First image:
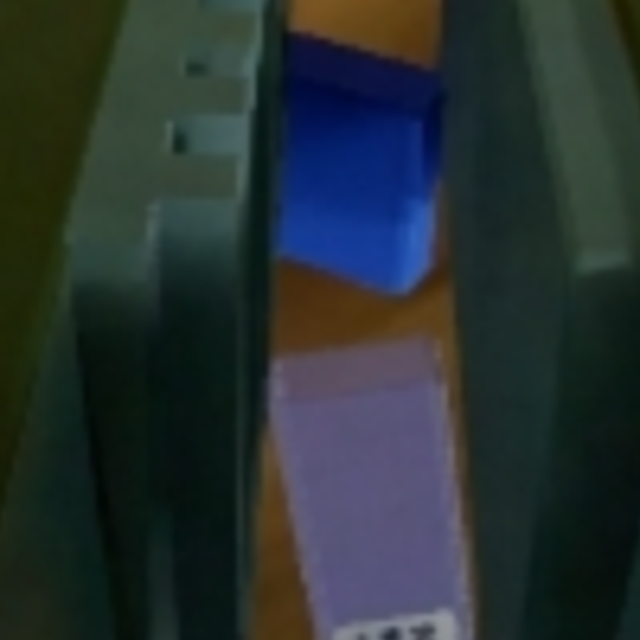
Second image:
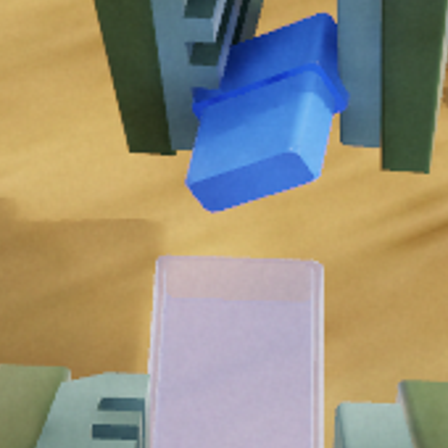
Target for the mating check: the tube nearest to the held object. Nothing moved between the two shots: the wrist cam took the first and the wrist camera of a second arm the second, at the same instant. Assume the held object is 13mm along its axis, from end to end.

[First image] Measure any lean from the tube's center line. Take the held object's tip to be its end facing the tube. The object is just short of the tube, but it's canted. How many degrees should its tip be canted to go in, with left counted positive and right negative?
-8.4°
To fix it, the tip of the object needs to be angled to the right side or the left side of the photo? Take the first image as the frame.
It needs to be angled to the right side.
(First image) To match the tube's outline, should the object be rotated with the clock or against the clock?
against
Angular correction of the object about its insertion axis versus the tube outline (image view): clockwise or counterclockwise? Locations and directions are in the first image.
counterclockwise
